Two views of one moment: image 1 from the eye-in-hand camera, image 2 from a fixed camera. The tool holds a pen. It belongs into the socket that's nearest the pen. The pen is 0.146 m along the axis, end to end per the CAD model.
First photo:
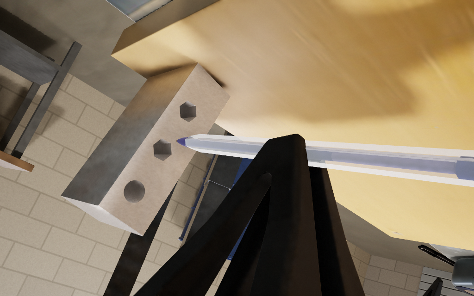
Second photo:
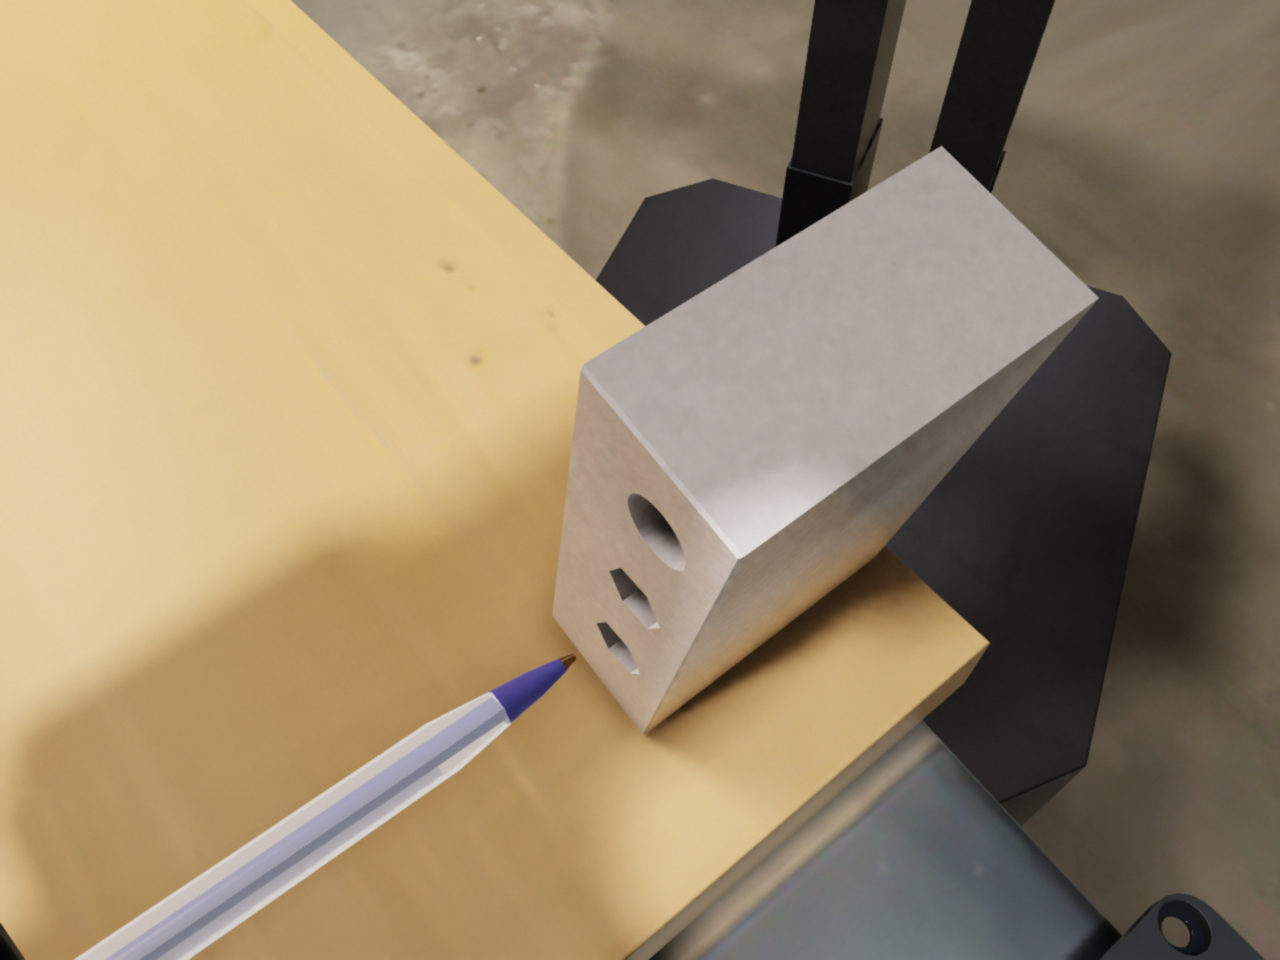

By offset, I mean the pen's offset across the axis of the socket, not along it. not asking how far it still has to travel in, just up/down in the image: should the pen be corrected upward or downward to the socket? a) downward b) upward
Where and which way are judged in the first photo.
a
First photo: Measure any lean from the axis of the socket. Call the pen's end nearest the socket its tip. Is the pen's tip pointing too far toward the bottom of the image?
No
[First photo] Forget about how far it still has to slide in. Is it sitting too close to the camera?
No
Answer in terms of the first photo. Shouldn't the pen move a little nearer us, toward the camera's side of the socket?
Yes
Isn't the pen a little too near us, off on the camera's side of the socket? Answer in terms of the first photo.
No
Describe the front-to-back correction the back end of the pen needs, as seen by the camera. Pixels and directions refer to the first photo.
Leaning away from the camera
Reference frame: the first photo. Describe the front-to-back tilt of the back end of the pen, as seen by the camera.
Leaning toward the camera
